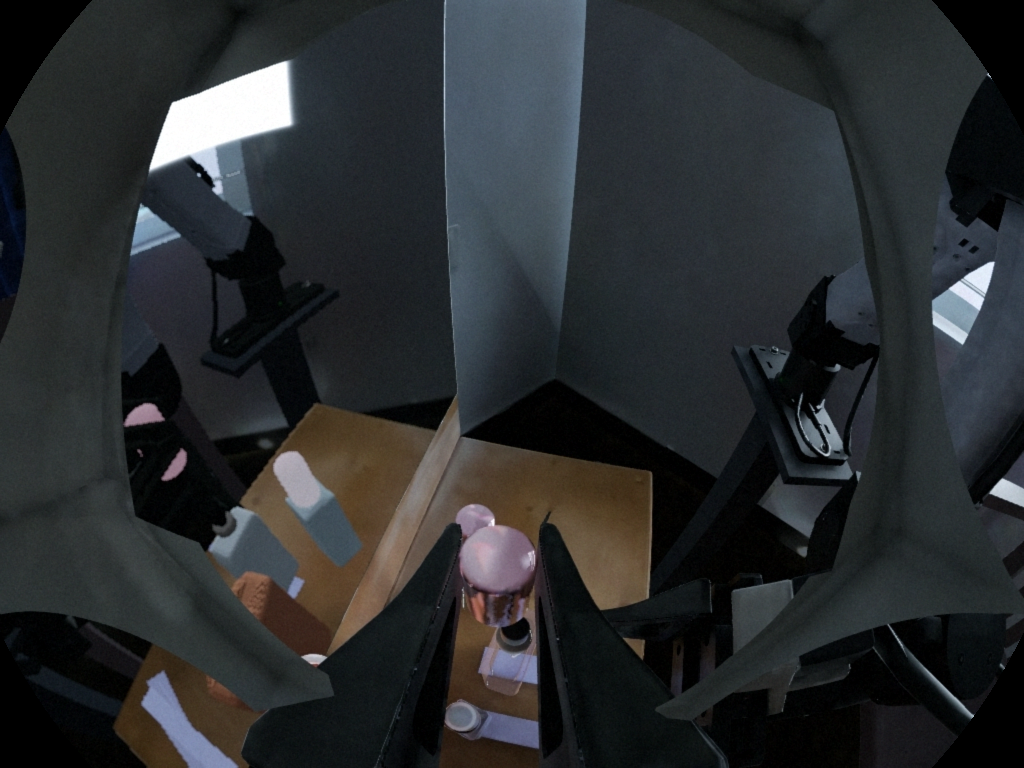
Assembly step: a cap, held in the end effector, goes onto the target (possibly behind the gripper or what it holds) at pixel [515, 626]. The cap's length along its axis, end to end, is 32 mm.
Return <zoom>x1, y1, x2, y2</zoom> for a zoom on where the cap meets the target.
<zoom>390, 490, 570, 670</zoom>
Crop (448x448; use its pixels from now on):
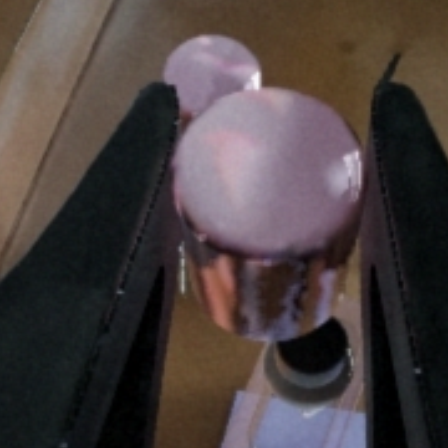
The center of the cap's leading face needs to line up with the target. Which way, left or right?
Right
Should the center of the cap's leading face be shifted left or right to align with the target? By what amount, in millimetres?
6.5 mm right
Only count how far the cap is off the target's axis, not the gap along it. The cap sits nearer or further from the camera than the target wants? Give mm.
Nearer, 2.7 mm.
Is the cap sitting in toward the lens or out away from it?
in
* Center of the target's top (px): (312, 340)
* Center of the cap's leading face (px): (269, 269)
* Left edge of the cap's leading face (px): (190, 262)
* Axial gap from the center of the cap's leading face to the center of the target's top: 41.7 mm
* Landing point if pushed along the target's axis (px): (269, 353)
